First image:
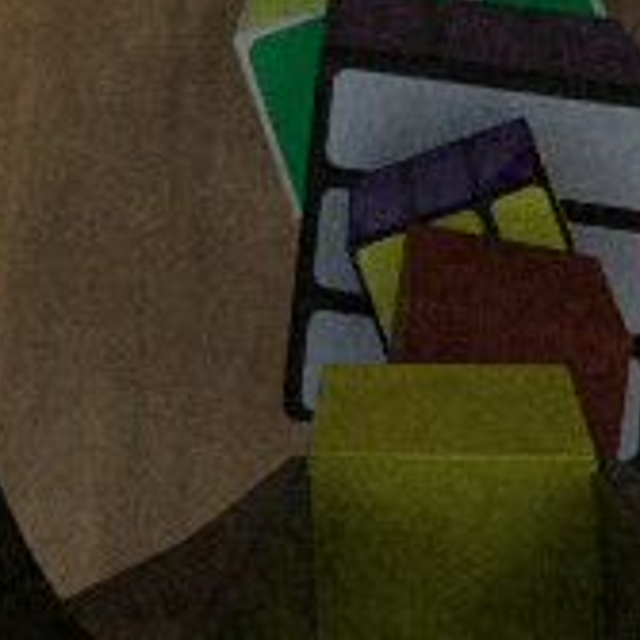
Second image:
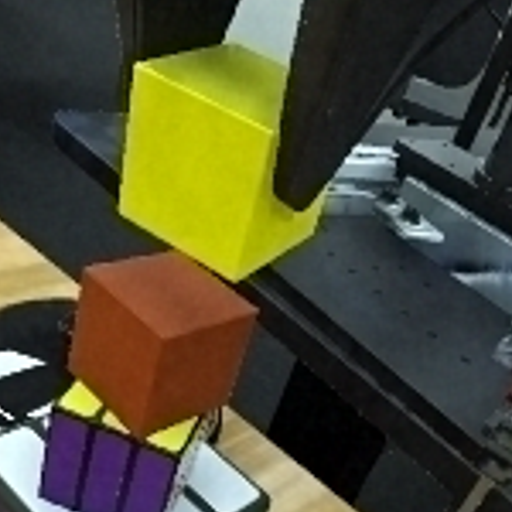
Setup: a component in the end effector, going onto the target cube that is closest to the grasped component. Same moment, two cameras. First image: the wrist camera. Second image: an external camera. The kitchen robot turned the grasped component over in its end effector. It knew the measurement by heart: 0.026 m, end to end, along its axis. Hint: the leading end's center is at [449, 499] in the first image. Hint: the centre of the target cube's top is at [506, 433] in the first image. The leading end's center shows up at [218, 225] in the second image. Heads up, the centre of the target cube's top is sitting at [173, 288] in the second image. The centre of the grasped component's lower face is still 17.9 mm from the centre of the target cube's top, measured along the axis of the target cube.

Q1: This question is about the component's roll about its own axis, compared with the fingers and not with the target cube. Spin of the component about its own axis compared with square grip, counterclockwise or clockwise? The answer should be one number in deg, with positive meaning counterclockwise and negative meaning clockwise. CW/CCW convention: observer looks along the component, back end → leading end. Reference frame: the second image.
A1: -1.0
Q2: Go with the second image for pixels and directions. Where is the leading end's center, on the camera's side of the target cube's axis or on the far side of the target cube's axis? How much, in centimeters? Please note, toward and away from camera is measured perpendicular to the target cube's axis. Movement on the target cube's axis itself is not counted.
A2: 0.54 cm to the camera's side
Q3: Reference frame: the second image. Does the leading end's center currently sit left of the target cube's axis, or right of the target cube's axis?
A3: right
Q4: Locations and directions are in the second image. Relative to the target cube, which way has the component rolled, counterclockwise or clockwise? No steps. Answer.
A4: counterclockwise
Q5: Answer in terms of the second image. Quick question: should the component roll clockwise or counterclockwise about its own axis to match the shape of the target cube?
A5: clockwise
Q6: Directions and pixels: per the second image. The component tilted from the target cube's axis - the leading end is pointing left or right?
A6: right
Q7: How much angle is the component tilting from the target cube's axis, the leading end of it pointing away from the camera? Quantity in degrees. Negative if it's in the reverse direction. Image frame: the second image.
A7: 6.2
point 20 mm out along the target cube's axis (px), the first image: [523, 532]
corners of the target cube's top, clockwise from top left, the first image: [410, 294], [635, 339], [605, 576], [377, 527]
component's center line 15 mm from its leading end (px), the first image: [454, 565]
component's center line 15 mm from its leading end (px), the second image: [236, 145]
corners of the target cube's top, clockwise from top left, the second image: [81, 265], [180, 248], [261, 310], [164, 338]
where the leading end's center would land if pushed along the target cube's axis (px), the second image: [195, 308]
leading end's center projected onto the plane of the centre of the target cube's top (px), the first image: [442, 415]
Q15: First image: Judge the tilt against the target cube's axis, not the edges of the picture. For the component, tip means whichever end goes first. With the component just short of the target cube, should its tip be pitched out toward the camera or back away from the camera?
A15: Out toward the camera
